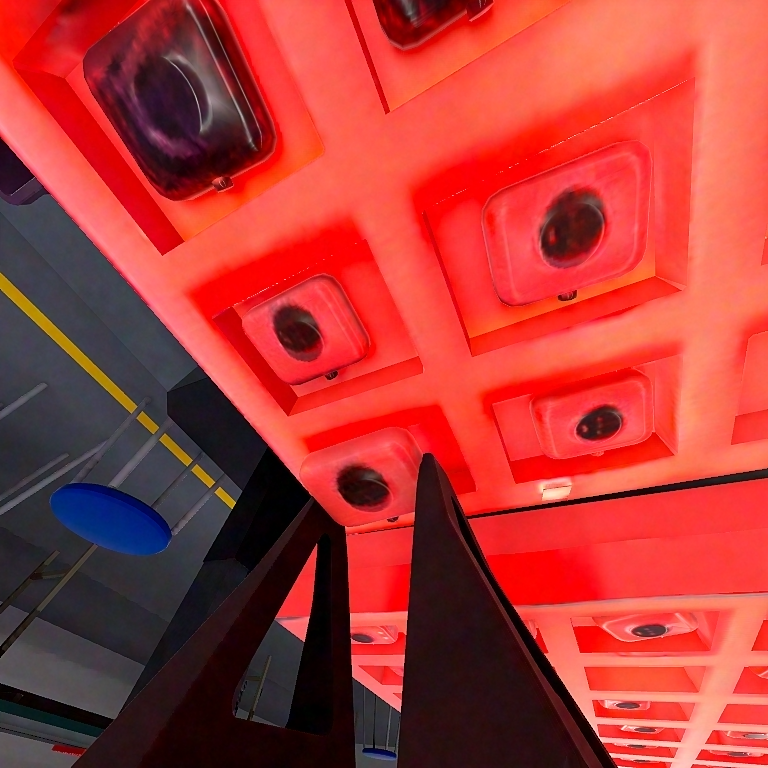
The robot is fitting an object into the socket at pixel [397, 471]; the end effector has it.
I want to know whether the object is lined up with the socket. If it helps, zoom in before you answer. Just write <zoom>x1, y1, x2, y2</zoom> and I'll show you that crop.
<zoom>140, 190, 530, 580</zoom>
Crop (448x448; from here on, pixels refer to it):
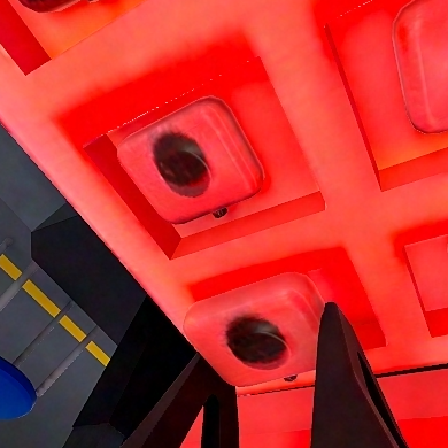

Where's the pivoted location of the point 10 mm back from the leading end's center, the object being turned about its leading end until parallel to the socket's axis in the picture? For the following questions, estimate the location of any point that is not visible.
[260, 351]

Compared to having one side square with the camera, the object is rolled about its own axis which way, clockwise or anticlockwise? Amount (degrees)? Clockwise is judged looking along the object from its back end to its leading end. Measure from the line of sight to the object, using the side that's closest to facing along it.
32° anticlockwise

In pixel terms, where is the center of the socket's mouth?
[295, 323]

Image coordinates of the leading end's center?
[265, 323]

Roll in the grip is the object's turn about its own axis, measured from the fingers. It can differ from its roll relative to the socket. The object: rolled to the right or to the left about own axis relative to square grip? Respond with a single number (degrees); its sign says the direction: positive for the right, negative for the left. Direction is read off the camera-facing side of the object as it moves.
3

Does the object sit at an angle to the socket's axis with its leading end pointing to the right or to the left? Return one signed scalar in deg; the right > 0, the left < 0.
-2

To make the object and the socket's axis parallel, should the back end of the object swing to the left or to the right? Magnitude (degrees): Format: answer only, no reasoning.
2° left

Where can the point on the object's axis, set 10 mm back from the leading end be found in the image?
[262, 350]

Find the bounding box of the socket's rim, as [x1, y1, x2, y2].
[200, 259, 389, 370]

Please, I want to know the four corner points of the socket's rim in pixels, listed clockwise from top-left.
[200, 300], [351, 259], [389, 345], [254, 370]

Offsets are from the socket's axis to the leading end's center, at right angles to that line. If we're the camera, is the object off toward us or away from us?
toward us

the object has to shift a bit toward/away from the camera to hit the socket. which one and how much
away, 24.5 mm

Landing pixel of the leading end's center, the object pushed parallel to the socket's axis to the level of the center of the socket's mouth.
[274, 274]
